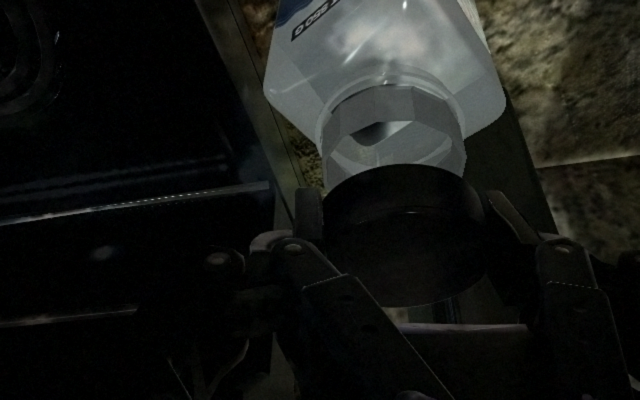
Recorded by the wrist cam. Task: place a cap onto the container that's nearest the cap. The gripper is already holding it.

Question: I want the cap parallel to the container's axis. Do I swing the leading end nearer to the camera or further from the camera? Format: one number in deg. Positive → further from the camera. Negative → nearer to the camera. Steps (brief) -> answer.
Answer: If it were straight, the cap would be seen about 52° from end-on
It's seen about 53° from end-on
Its rear end leans 53 - 52 = 1° further from the camera, so its leading end points nearer to the camera
So: 1
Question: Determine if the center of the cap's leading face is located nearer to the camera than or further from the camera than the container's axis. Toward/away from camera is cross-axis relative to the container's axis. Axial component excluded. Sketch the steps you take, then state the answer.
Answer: Leading end at (397, 219), container at (392, 172)
Gap along the axis ≈ 14.6 mm
Pushed straight on, it lands at (394, 187)
Its miss has a component of 15.2 px further from the camera
Scale that way ≈ 1.92 px/mm
Offset = 15.2 / 1.92 = 7.9 mm
So: further
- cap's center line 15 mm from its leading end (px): (402, 257)
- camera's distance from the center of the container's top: 16.9 cm
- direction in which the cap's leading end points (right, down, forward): [0.00, -0.77, 0.64]
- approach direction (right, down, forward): [0.03, -0.76, 0.64]
